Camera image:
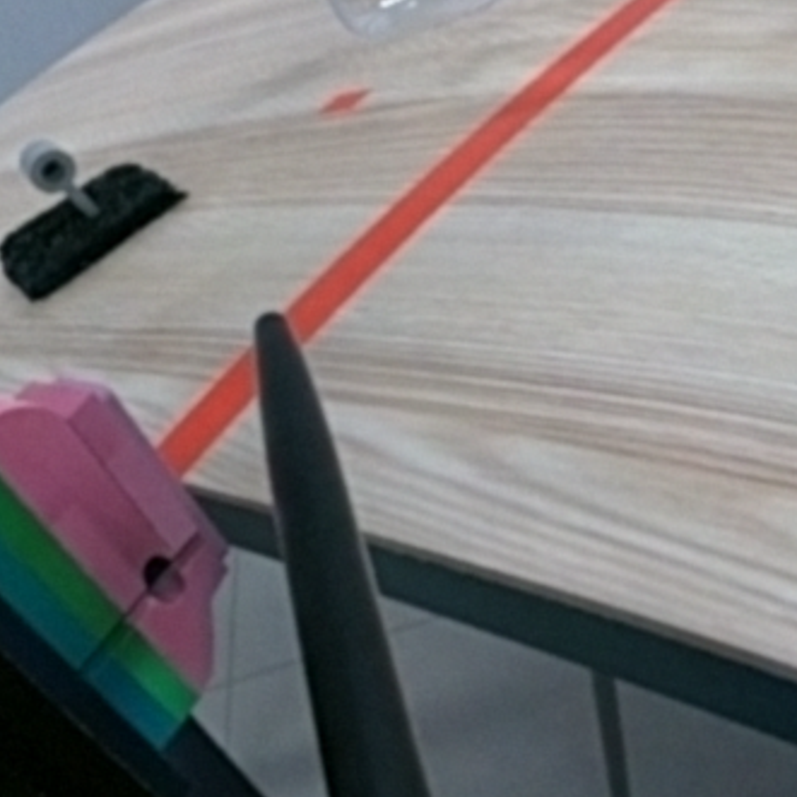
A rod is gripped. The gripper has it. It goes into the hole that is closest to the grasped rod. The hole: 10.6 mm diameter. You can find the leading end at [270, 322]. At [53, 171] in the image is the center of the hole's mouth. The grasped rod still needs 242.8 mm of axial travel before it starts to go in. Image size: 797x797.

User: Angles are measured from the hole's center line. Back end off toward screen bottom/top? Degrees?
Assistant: Toward screen bottom, 7°
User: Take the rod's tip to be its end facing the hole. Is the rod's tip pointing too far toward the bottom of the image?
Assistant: No
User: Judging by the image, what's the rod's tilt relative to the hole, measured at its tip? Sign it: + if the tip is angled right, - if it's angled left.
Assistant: 15°
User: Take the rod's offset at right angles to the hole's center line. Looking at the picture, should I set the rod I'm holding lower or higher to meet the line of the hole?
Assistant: lower
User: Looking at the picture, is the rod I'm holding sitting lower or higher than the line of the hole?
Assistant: higher
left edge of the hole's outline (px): [40, 174]
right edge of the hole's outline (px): [66, 169]
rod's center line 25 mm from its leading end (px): [284, 384]
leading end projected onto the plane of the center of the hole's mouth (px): [62, 155]
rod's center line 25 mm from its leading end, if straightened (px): [320, 364]
